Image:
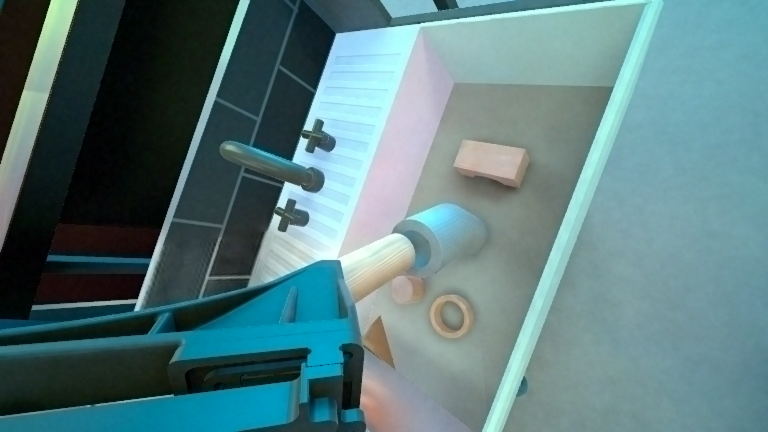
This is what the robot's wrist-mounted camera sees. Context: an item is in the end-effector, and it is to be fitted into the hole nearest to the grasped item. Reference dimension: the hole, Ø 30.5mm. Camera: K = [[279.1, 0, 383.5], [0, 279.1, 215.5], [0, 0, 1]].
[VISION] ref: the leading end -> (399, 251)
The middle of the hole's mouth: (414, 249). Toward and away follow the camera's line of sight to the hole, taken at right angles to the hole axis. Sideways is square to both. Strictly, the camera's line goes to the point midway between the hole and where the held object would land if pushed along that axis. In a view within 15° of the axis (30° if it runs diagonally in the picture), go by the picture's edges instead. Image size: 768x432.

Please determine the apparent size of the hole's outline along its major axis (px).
40
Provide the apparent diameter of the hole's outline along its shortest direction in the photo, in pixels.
30
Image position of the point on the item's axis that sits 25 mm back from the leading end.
(379, 262)
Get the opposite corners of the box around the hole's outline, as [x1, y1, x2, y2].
[398, 230, 431, 267]
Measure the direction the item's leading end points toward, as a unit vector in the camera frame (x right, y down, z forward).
[0.61, -0.22, 0.76]
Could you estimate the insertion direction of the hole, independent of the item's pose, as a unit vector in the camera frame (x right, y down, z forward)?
[0.64, -0.24, 0.73]
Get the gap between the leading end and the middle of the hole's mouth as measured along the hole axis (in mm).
6.6
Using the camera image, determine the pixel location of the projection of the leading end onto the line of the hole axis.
(409, 251)
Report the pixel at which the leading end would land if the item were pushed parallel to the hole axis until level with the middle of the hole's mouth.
(404, 248)
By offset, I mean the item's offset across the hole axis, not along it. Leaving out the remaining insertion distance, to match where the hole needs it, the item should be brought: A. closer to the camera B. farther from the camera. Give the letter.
A
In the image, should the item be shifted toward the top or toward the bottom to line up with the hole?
Toward the bottom
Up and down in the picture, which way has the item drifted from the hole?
Up
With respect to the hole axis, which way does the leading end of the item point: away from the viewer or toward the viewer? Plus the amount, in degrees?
2° away
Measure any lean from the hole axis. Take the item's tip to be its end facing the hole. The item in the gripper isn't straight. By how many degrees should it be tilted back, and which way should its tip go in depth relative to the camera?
2°, tip toward the camera
